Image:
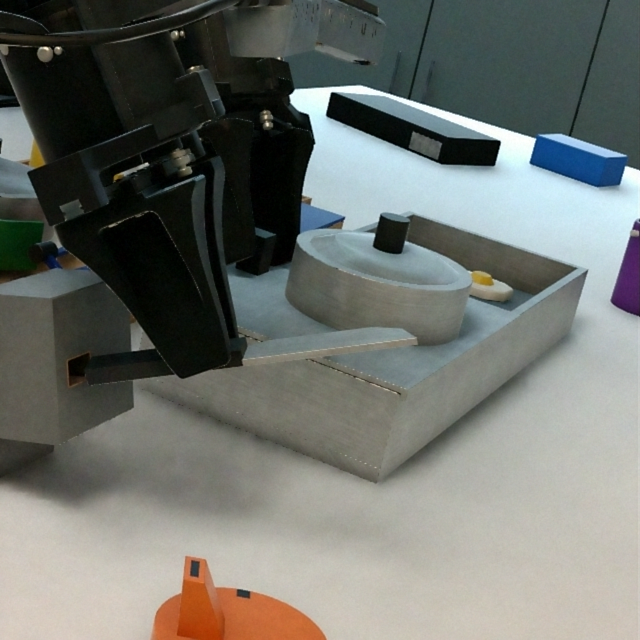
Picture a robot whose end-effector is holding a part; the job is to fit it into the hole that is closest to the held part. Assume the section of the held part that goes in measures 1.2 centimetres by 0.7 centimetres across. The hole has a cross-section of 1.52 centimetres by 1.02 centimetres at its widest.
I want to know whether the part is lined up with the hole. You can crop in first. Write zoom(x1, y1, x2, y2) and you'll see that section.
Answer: zoom(50, 270, 200, 420)
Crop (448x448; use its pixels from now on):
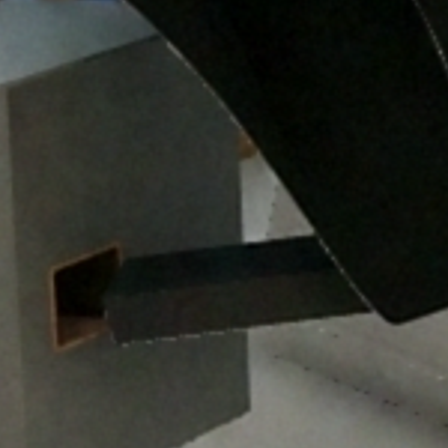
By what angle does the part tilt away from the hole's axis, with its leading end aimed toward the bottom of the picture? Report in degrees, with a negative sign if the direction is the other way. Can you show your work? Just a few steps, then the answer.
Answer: Leading end at [119, 301]
20 mm back along its center line: [266, 283]
If it were straight, that would be at [253, 315]
The difference has a component of 33.4 px toward the top of the picture
At about 7.83 px/mm, that's 33.4 / 7.83 = 4.3 mm
Its back end leans asin(4.3 / 20) = 12° that way, so its leading end points toward the bottom of the picture
Answer: 12
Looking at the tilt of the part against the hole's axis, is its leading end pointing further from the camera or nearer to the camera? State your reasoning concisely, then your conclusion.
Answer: If it were straight, the part would be seen about 58° from end-on
It's seen about 70° from end-on
Its back end leans 70 - 58 = 12° further from the camera, so its leading end points nearer to the camera
Answer: nearer
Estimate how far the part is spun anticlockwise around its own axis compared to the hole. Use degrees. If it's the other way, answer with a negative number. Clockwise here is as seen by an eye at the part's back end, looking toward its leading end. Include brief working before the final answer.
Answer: Across its leading end, its midline runs from [112, 277] to [126, 325]
Matched to the hole, that would run from [114, 275] to [124, 327]
So it's rolled about 13° anticlockwise
Answer: 13
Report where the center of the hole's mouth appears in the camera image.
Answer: [87, 296]
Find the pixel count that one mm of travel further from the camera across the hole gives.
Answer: 4.2
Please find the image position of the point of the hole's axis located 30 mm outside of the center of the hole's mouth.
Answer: [287, 316]
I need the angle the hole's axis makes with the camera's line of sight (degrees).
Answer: 57
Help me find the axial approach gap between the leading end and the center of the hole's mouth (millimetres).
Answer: 6.2
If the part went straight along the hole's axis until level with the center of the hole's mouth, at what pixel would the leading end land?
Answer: [78, 297]
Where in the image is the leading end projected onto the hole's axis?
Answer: [128, 300]
